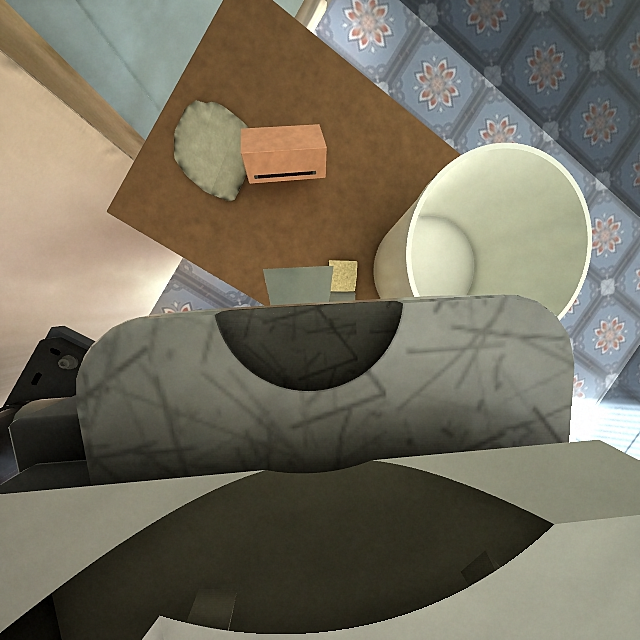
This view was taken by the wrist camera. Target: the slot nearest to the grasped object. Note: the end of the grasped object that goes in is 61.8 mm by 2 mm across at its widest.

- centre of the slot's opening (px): (285, 174)
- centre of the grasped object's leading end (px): (298, 267)
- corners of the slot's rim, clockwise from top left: (257, 175), (312, 171), (312, 174), (258, 178)
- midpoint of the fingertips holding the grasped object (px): (304, 393)
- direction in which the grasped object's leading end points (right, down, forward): [-0.09, -0.87, 0.49]
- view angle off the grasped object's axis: 46 deg
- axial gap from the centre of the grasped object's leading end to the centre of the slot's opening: 137 mm
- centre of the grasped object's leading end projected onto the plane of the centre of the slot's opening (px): (285, 175)
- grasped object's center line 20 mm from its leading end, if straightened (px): (301, 286)
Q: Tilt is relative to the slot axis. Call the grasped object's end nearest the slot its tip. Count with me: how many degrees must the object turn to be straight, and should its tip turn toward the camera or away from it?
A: 4 degrees, toward the camera.
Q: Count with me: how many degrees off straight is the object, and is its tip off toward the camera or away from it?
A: 4 degrees, away from the camera.
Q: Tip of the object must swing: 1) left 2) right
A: 1
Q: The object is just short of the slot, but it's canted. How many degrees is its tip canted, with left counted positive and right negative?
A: -4°
